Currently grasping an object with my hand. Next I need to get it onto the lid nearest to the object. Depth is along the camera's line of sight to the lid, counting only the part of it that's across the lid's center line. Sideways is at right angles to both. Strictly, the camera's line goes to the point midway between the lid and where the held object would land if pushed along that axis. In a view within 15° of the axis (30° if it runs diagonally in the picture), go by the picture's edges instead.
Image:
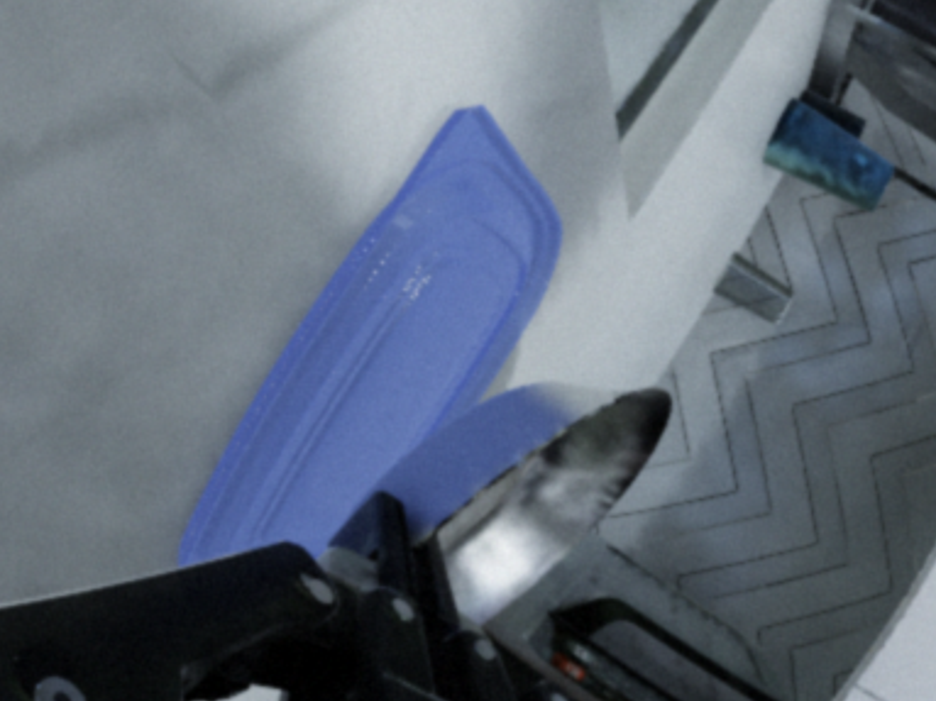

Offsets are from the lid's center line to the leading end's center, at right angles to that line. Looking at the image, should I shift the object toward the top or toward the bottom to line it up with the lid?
Shift it toward the top of the image.

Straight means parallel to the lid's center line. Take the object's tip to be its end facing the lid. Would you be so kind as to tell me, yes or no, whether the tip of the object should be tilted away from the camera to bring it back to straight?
No

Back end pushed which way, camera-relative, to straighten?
Away from the camera.

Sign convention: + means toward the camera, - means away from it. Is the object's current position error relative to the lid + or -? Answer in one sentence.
The error is -.

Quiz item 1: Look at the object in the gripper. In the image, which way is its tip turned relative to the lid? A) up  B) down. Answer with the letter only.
A
